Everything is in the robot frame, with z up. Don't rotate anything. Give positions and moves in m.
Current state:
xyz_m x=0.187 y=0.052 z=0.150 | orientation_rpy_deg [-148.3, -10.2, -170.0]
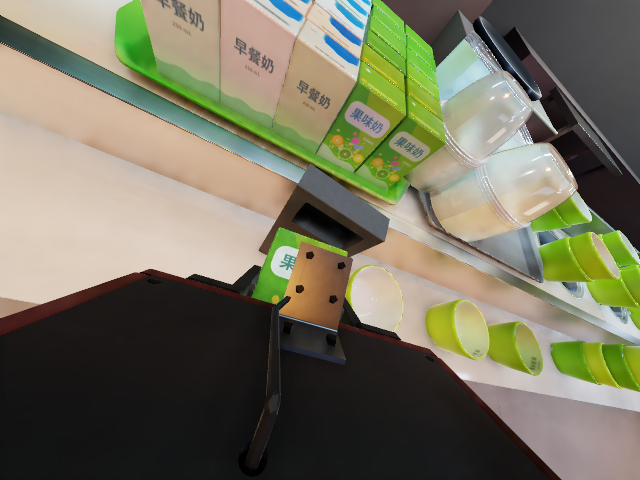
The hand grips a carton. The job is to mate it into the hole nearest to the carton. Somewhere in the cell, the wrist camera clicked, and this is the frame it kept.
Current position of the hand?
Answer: x=0.187 y=0.052 z=0.150
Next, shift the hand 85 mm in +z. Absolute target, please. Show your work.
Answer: Now at x=0.187 y=0.052 z=0.150
Move by x=0.000 y=0.000 z=0.085
x: 0.187 + 0.000 = 0.187
y: 0.052 + 0.000 = 0.052
z: 0.150 + 0.085 = 0.235
Final answer: x=0.187 y=0.052 z=0.235
